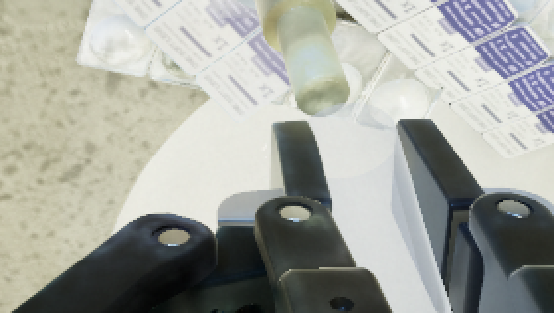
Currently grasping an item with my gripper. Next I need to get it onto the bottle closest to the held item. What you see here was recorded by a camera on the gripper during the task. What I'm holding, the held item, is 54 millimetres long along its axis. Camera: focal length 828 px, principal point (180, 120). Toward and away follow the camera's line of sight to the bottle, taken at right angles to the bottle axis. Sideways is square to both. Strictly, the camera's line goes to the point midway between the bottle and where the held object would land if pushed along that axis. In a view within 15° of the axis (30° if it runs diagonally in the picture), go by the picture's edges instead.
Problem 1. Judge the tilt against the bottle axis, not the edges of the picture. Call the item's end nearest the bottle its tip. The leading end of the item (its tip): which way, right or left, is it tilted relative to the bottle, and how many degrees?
Right, 3°
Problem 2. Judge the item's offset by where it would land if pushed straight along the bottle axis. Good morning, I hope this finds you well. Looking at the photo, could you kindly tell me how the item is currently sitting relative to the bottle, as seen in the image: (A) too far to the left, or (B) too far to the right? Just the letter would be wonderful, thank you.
B
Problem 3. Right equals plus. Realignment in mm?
-1.5 mm
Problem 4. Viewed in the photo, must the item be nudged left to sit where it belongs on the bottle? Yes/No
Yes
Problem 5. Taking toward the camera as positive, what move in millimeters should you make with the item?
1.9 mm
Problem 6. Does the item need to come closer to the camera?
Yes.
